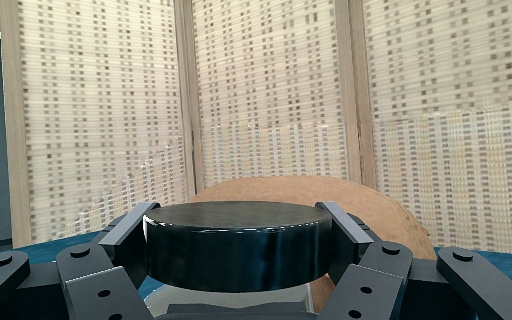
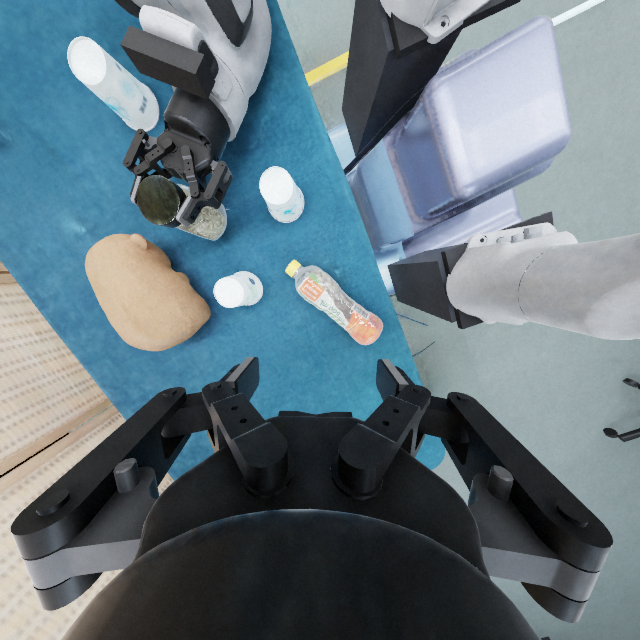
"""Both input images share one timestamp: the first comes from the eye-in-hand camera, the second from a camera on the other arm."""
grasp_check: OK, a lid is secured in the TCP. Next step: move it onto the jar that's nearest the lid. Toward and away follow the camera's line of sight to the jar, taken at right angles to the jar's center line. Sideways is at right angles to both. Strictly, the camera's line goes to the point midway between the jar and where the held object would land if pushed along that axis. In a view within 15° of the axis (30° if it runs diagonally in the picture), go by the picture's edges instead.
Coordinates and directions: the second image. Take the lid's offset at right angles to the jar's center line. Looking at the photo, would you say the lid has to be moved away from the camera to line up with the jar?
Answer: No

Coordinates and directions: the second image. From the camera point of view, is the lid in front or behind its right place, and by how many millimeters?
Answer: Behind, 4.6 mm

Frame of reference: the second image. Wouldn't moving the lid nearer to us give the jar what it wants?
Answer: Yes

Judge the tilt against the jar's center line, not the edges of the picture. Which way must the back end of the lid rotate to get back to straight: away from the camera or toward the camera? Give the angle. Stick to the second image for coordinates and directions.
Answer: Toward the camera, 5°

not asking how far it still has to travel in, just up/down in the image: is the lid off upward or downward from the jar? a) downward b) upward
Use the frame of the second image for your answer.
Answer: a

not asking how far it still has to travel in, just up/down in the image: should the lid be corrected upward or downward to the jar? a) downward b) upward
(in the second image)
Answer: b
